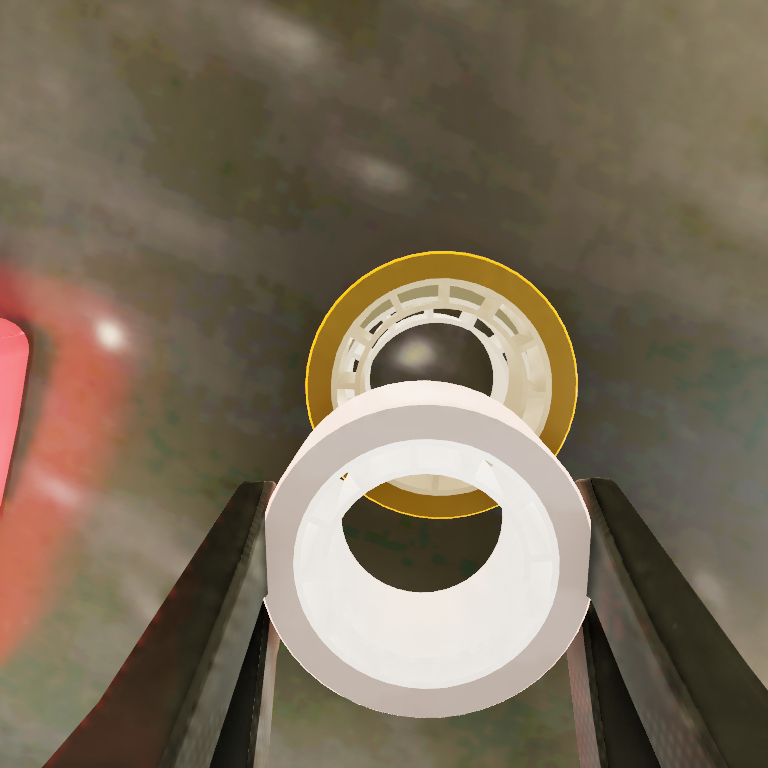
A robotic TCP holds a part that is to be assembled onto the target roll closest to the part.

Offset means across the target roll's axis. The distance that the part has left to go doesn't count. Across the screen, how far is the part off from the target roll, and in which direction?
6.4 mm to the left
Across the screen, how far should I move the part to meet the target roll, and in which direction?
6.4 mm to the right
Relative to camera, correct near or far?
Near
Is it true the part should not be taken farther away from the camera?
Yes
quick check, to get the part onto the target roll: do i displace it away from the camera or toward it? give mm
toward the camera, 19.2 mm
